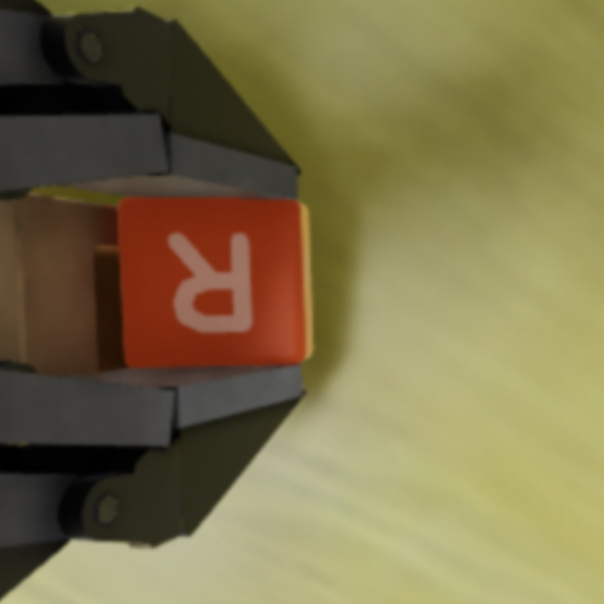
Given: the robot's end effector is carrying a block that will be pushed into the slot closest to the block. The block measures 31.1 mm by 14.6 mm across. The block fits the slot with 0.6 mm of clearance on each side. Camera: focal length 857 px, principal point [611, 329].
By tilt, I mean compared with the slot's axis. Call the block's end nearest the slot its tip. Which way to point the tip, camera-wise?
Away from the camera.

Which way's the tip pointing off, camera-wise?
Toward the camera.

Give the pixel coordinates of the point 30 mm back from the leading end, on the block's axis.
[301, 281]

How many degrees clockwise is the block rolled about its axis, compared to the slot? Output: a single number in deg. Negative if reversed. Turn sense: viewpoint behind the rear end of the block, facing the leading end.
-0.4

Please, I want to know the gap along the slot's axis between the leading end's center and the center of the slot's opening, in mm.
1.2 mm

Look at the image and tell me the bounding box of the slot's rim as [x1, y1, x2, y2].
[92, 244, 148, 429]

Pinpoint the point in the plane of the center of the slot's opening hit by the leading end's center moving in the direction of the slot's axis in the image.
[124, 283]

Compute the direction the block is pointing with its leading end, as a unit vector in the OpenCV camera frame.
[-0.98, 0.03, -0.22]

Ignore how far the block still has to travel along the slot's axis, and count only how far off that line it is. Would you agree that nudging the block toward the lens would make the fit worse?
No

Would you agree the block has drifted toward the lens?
No

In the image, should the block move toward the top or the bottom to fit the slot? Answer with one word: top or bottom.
bottom

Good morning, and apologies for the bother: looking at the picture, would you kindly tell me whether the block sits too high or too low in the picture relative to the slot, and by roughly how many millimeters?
Too high, by 9.4 mm

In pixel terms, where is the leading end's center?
[130, 283]

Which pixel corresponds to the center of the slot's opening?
[122, 334]

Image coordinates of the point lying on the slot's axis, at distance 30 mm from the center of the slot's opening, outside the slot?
[285, 333]

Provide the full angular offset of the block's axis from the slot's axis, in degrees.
11.9 degrees
